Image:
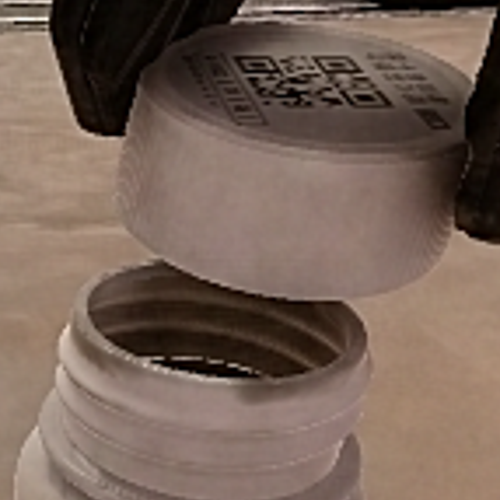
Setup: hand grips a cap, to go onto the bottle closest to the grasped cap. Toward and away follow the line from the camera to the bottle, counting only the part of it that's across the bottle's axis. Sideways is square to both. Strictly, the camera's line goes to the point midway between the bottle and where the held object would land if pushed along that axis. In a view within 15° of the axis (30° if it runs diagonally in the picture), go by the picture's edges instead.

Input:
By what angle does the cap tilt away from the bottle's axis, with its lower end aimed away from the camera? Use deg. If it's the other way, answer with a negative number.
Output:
7
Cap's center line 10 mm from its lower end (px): [304, 97]
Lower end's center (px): [272, 212]
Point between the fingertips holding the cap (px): [273, 120]
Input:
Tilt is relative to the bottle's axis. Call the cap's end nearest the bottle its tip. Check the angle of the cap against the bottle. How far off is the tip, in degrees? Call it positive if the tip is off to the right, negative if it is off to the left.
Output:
-4°
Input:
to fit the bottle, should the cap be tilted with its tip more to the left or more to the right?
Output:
right
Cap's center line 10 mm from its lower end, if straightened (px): [296, 90]
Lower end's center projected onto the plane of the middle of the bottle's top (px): [262, 263]
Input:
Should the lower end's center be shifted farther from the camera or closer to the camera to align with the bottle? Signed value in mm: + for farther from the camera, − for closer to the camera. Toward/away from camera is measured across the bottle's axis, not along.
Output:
-10.7
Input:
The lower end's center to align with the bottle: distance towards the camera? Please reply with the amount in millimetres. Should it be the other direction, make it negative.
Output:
10.7
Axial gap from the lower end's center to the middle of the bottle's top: 4.6 mm
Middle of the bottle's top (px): [215, 313]
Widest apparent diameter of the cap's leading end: 338 px
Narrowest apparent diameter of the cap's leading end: 153 px
